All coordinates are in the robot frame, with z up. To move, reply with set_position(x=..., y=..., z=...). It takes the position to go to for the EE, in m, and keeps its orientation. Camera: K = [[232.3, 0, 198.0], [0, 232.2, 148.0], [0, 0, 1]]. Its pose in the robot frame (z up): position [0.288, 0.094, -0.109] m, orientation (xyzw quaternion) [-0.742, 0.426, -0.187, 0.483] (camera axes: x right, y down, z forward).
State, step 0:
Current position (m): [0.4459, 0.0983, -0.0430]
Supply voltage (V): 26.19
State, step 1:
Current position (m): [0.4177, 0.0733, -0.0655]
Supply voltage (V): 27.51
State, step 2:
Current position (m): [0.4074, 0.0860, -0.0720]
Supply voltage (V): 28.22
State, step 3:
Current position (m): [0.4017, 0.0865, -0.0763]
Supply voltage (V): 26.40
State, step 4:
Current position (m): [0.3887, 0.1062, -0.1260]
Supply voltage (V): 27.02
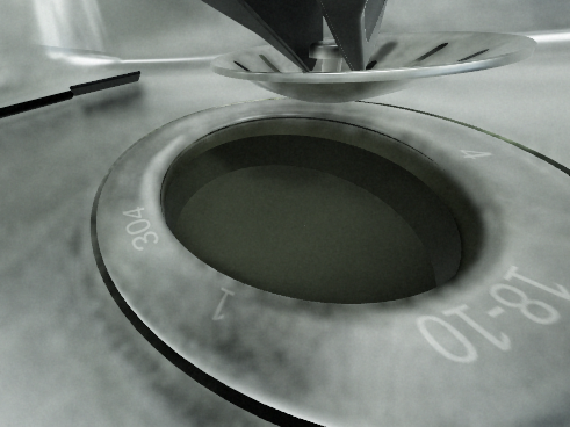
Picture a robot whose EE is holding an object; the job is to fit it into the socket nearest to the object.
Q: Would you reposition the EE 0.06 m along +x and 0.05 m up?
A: set_position(x=0.4487, y=0.1062, z=-0.0760)
